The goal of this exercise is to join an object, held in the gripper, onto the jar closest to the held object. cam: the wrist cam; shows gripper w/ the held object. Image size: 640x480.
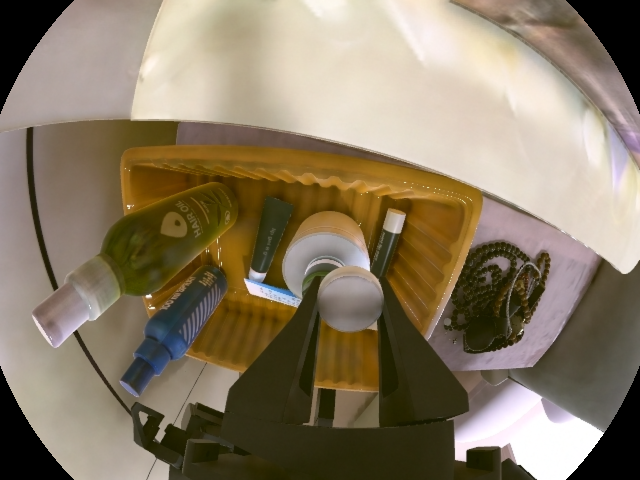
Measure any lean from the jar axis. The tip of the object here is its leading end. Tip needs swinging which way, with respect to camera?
Toward the camera.

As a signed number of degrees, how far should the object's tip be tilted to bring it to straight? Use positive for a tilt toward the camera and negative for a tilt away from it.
+11°

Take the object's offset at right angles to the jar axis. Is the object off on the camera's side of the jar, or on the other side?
the camera's side

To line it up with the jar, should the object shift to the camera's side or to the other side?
the other side

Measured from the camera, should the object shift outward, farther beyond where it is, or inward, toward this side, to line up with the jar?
Outward

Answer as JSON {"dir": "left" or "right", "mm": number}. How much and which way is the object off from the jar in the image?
{"dir": "right", "mm": 13.8}

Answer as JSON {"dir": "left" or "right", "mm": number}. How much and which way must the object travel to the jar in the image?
{"dir": "left", "mm": 13.8}

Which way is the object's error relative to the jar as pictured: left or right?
Right
